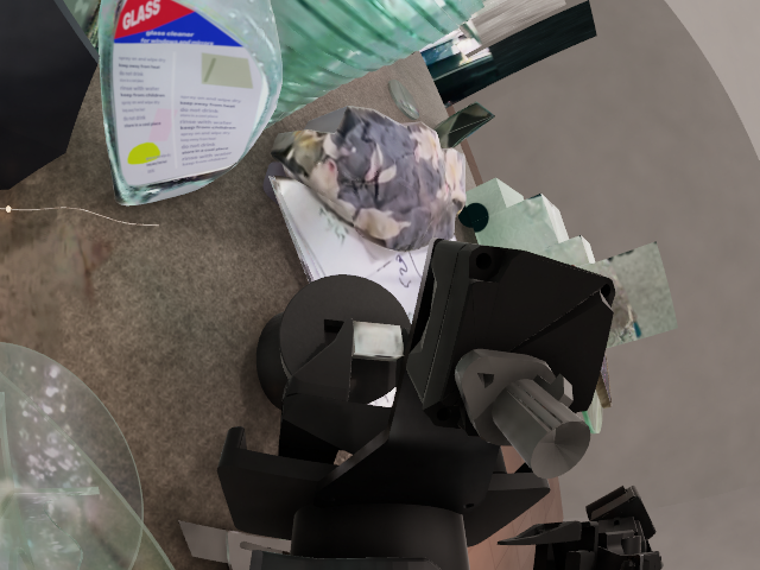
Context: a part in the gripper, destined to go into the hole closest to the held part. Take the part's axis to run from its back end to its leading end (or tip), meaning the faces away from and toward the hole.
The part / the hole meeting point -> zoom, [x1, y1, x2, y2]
[270, 260, 440, 430]
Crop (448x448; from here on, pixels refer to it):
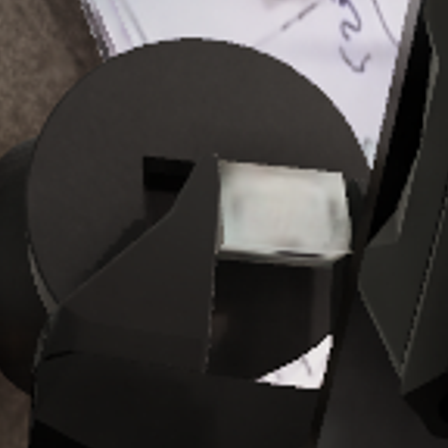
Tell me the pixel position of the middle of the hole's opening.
(205,201)
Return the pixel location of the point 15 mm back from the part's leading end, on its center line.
(283,209)
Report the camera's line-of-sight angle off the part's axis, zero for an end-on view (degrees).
16 deg
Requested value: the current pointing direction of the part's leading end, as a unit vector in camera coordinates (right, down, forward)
[-0.20, 0.37, 0.91]
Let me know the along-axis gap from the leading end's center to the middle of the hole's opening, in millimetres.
7.3 mm
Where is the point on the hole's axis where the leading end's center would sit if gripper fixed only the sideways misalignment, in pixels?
(210,191)
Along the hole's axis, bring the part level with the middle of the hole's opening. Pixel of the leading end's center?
(262,234)
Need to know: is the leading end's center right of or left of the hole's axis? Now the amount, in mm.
Right, 12.3 mm
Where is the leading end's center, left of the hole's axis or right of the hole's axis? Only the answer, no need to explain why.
Right
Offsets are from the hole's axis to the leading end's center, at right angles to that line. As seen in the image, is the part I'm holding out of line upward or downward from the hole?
downward
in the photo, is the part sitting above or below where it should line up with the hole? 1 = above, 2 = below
2
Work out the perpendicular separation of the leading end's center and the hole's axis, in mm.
13.9 mm
